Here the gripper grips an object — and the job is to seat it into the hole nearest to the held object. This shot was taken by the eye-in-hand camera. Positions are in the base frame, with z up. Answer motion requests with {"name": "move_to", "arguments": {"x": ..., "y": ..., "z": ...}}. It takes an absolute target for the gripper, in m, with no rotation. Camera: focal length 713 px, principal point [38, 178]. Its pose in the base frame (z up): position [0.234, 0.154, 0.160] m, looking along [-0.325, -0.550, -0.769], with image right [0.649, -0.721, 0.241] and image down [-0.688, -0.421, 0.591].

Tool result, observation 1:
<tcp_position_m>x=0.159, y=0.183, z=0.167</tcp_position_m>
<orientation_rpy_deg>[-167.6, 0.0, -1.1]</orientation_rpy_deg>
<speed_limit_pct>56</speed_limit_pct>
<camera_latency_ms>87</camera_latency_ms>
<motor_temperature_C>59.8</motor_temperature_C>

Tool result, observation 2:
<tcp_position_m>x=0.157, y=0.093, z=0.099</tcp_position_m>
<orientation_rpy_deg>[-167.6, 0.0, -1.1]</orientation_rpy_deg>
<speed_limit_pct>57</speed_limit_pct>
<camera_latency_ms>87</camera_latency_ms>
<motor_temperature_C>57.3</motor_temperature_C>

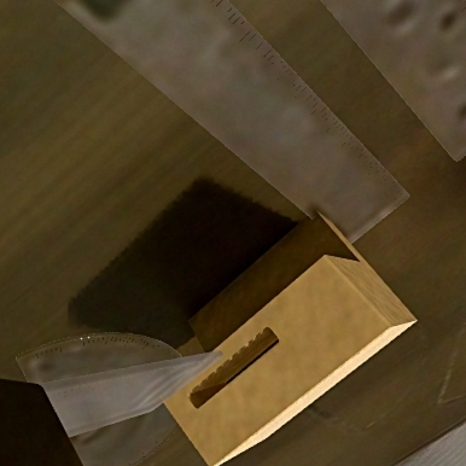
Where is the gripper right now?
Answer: x=0.157, y=0.093, z=0.099
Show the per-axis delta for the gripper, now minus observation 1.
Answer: x=-0.002, y=-0.090, z=-0.068
